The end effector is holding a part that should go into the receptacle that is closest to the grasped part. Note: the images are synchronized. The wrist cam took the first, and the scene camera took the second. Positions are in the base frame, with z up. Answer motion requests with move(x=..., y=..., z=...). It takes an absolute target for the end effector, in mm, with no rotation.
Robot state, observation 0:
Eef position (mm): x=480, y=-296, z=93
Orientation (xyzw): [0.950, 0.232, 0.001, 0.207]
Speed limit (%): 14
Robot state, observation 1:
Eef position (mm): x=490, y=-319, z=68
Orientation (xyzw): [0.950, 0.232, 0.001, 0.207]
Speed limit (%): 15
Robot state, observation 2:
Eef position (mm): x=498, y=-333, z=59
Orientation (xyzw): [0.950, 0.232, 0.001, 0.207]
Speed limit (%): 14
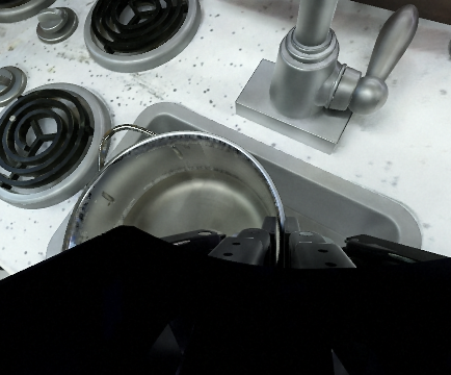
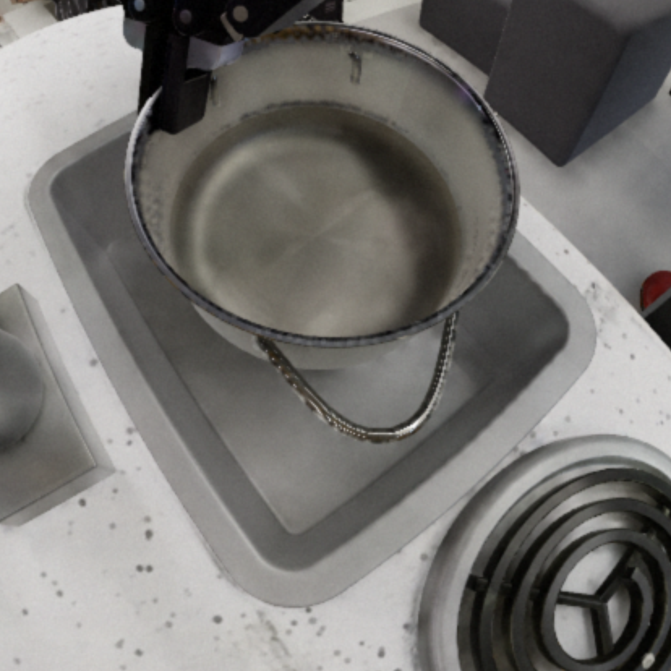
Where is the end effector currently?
x=498, y=-333, z=59
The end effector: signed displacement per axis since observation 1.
x=8, y=-14, z=-9
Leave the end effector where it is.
move(x=498, y=-333, z=59)
